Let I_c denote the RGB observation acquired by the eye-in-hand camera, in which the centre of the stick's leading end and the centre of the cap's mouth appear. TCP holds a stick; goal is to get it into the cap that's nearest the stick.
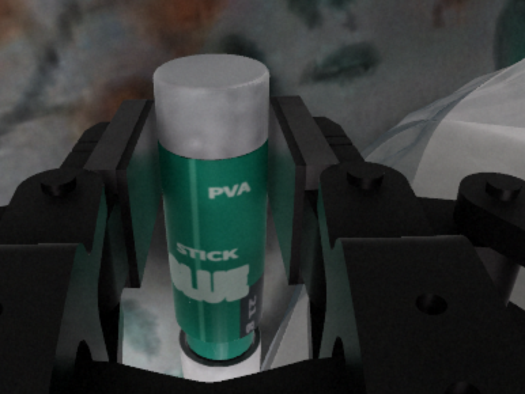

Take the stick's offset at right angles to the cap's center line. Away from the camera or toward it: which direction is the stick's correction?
Away from the camera.
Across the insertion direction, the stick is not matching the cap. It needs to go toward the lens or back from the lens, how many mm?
Back from the lens, 1.9 mm.
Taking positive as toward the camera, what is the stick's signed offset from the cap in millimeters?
+1.9 mm
